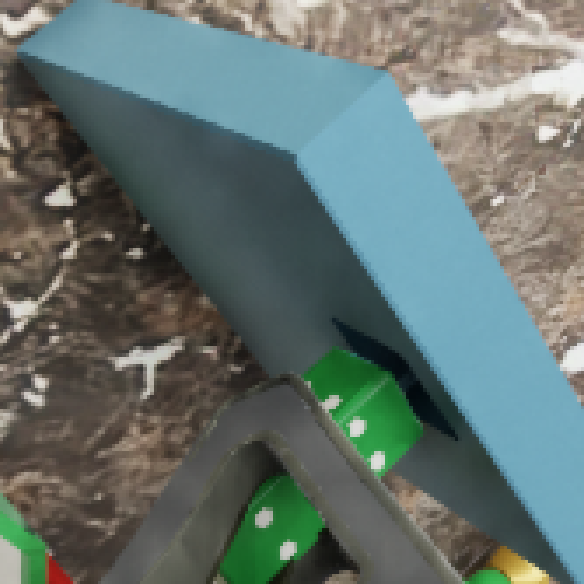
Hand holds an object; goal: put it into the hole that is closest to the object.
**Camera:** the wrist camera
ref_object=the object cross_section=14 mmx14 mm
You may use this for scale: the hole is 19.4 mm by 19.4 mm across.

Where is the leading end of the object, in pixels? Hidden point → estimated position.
[381, 387]
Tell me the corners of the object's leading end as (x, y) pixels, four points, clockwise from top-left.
[333, 341], [391, 367], [429, 434], [372, 406]
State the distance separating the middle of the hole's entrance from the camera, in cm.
19.0 cm
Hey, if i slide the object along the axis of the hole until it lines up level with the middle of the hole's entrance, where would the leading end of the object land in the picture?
[388, 380]
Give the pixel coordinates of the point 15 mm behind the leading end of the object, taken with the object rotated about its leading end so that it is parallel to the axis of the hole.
[308, 459]
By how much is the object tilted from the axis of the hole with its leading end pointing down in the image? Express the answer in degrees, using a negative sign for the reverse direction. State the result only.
1
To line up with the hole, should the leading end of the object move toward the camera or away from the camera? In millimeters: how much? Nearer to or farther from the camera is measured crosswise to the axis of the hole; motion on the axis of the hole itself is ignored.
Can't tell exactly from this view: probably between 11 mm toward and 1 mm toward. A closer look or another angle would help.
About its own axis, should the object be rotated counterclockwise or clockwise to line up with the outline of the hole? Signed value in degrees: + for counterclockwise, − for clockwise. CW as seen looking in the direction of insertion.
1
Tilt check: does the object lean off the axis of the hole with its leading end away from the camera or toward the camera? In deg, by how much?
Away, 6°
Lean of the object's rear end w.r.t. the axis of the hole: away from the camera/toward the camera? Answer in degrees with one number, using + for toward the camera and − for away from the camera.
6
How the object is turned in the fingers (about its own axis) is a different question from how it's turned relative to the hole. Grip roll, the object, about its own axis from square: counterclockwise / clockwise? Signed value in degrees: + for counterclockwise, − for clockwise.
-1
